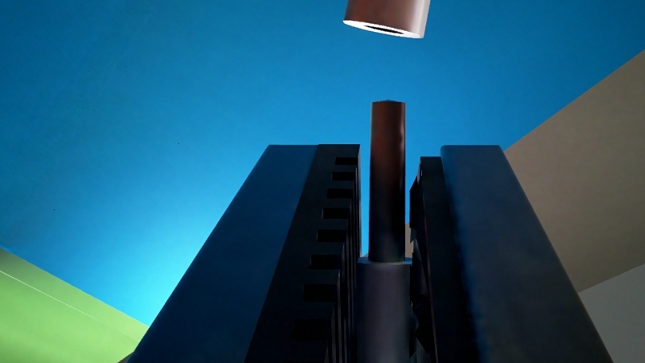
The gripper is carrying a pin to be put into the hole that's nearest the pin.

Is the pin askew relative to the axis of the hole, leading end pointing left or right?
left
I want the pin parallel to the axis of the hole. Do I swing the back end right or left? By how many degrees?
13 degrees left
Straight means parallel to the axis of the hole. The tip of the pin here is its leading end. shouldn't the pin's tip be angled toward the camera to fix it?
yes
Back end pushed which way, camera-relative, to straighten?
Away from the camera.
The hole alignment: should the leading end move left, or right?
left
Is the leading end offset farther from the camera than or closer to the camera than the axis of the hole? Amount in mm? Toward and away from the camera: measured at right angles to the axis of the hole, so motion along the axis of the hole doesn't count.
9.2 mm farther
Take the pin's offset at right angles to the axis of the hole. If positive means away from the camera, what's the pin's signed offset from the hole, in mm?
+9.2 mm
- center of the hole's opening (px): [384, 28]
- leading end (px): [388, 99]
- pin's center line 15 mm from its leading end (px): [386, 262]
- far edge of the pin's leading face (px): [388, 101]
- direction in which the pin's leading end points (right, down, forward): [0.01, -1.00, -0.02]
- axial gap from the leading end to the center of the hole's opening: 5.0 mm
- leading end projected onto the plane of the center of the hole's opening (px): [401, 45]
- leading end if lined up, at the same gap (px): [369, 91]
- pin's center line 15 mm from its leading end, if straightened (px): [350, 256]
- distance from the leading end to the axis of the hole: 9.3 mm
